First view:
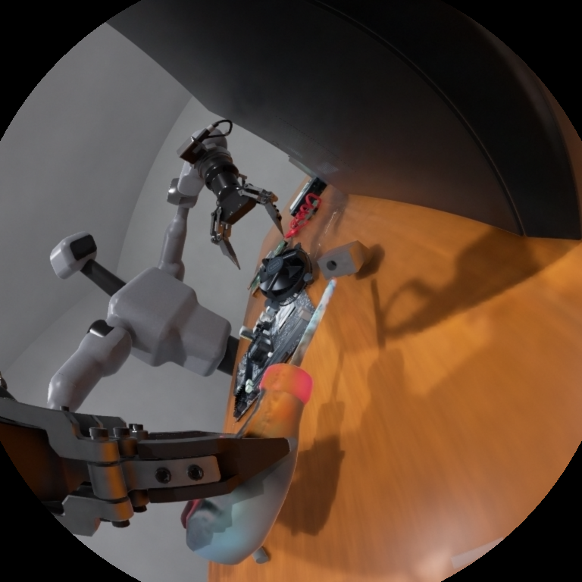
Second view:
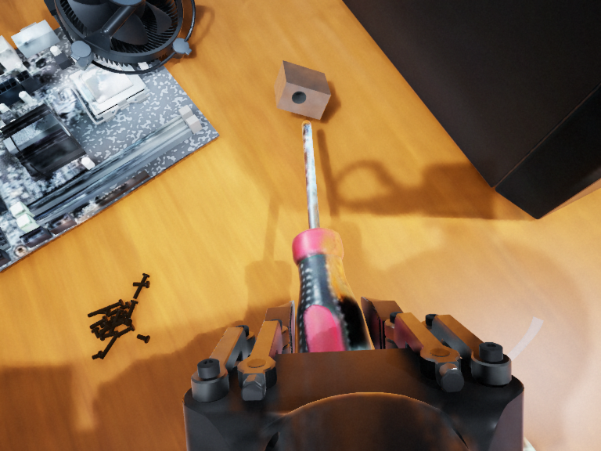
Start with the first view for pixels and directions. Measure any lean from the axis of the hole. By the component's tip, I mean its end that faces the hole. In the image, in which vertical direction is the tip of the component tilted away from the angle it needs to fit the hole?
Up
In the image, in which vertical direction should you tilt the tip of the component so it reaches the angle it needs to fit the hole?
Down
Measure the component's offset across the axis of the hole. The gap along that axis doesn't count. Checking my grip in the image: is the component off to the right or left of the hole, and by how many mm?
Right, 9.0 mm
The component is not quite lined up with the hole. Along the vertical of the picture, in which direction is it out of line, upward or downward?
Downward
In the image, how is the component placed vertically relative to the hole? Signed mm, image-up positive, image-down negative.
-3.5 mm
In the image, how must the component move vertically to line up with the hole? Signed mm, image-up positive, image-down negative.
+3.5 mm
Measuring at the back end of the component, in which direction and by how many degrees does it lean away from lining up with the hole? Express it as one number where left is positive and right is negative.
-10°
